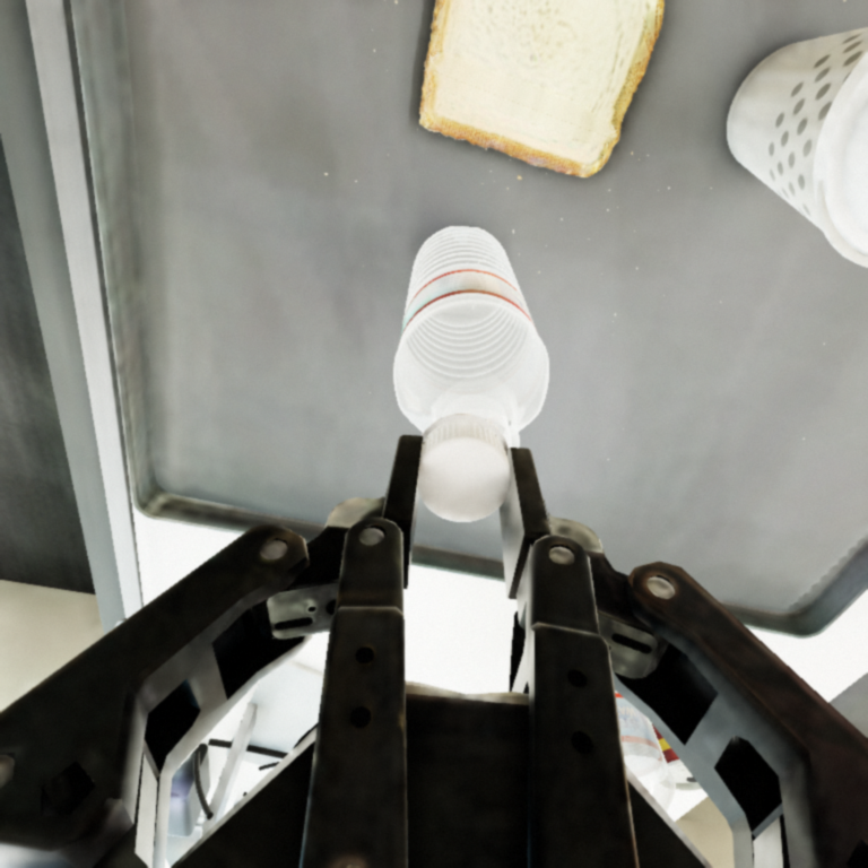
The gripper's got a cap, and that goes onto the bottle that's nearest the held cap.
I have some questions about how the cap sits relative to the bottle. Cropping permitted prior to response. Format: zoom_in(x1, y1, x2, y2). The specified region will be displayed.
zoom_in(390, 350, 560, 520)
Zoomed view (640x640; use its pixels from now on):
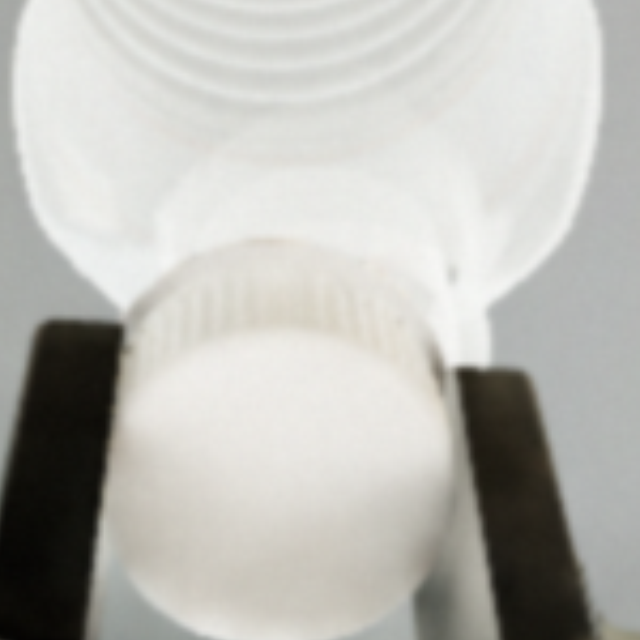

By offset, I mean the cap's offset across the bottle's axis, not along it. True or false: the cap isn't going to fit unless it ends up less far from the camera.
False

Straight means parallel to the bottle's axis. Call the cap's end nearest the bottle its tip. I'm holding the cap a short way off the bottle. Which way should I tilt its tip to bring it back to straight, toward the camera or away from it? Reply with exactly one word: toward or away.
toward

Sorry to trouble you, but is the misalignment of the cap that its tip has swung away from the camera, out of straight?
Yes

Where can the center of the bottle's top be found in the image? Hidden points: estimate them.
(323, 363)

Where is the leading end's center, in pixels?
(271, 401)

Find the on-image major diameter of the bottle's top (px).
271

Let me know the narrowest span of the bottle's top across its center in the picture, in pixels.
220

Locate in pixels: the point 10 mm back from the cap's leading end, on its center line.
(275, 458)

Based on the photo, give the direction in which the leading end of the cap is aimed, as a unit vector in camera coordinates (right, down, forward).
[0.02, -0.38, 0.93]

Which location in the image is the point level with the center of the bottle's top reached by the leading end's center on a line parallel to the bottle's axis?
(269, 340)

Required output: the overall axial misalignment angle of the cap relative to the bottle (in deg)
11
